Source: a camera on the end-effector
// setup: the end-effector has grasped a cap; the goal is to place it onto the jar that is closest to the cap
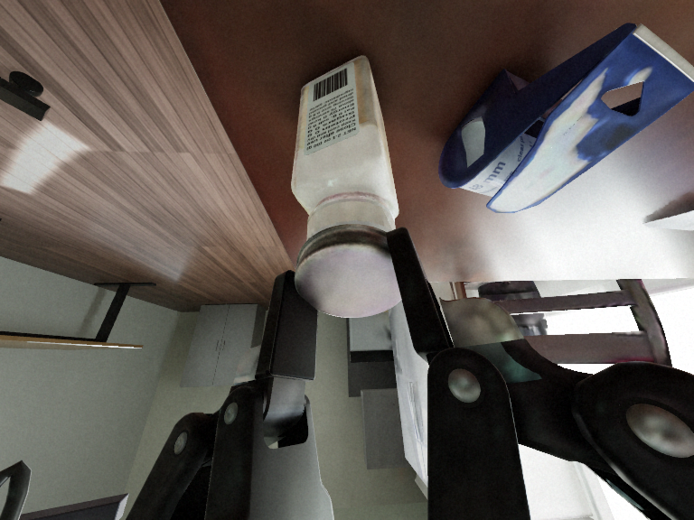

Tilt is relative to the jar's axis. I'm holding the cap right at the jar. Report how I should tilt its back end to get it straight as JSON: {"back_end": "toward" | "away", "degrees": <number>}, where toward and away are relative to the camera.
{"back_end": "away", "degrees": 20}
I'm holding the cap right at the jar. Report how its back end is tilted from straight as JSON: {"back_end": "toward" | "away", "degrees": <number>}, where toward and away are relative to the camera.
{"back_end": "toward", "degrees": 20}
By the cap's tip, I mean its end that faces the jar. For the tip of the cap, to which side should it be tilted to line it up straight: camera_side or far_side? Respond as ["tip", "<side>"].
["tip", "camera_side"]
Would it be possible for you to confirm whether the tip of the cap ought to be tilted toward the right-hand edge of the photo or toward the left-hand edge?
It ought to be tilted toward the left-hand edge.
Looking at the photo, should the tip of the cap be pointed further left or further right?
It should be pointed further left.
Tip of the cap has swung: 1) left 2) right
2
